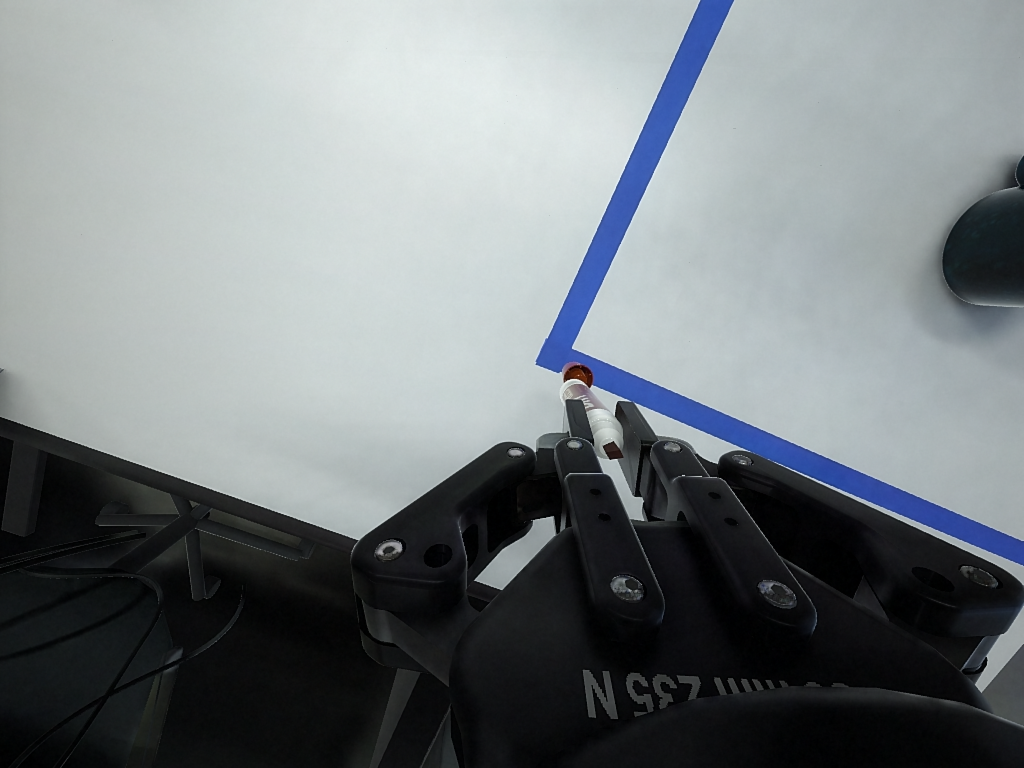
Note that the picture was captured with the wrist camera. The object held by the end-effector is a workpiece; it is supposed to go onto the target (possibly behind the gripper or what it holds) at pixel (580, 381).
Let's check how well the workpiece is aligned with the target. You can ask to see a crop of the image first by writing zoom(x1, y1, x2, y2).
zoom(520, 330, 620, 430)
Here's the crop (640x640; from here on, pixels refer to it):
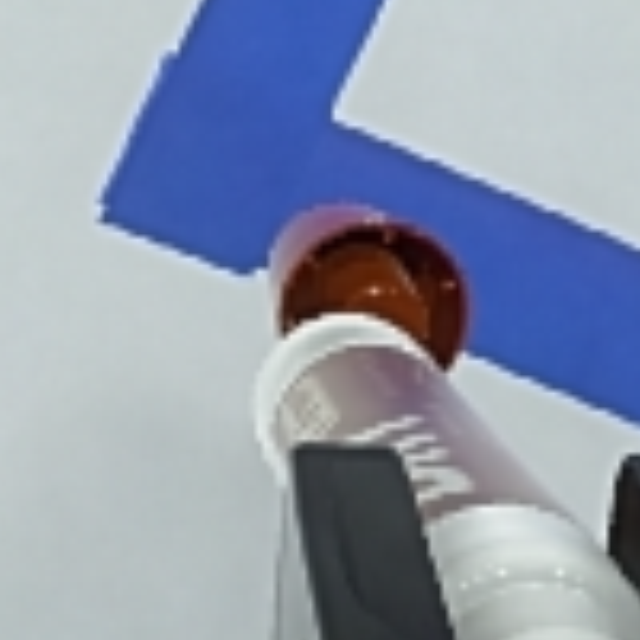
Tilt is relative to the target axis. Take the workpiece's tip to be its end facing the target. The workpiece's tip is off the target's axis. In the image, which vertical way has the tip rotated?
Down
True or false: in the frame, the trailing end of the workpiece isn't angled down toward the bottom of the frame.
True
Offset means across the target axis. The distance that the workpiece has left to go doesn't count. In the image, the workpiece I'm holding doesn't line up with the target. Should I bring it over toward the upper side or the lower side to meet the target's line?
upper
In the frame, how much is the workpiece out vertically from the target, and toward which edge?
7 mm, toward the bottom edge
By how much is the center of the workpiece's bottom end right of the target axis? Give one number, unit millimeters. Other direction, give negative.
-4
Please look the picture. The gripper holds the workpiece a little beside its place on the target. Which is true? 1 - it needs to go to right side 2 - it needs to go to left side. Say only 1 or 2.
1
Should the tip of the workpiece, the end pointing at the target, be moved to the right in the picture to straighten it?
No
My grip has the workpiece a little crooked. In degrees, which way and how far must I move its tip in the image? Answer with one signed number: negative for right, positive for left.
3°
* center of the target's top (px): (384, 327)
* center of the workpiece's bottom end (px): (345, 404)
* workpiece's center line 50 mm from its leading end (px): (424, 524)
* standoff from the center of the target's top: 3 mm
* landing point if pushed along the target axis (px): (340, 397)
